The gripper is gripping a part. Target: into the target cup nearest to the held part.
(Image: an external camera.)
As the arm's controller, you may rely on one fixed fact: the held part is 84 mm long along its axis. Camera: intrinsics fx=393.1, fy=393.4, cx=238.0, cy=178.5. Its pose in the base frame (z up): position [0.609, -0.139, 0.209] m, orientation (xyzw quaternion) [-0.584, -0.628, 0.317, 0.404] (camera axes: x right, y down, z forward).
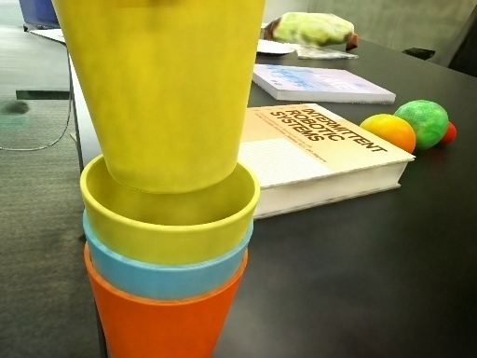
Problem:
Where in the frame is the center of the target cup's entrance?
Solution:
(173,176)

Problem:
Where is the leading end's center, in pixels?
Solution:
(174,163)

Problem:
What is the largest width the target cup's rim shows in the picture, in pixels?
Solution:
168 px

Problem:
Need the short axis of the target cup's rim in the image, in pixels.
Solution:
81 px

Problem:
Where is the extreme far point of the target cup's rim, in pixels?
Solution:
(176,143)

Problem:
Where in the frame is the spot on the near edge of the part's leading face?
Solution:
(171,196)

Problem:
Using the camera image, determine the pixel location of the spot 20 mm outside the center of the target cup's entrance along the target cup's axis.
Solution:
(176,135)

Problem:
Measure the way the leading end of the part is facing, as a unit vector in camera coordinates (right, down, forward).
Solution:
[-0.02, 0.87, 0.49]

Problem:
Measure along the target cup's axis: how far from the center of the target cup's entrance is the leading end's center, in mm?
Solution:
6.7 mm

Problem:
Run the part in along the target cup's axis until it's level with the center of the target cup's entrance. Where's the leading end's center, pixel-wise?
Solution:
(173,176)

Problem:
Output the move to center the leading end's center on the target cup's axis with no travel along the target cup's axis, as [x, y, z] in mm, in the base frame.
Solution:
[0.4, 0.4, 0.0]

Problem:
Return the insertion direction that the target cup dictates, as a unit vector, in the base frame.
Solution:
[0.00, 0.00, -1.00]

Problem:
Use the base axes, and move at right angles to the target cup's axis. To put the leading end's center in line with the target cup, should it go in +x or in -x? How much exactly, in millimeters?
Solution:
+x, 0.4 mm
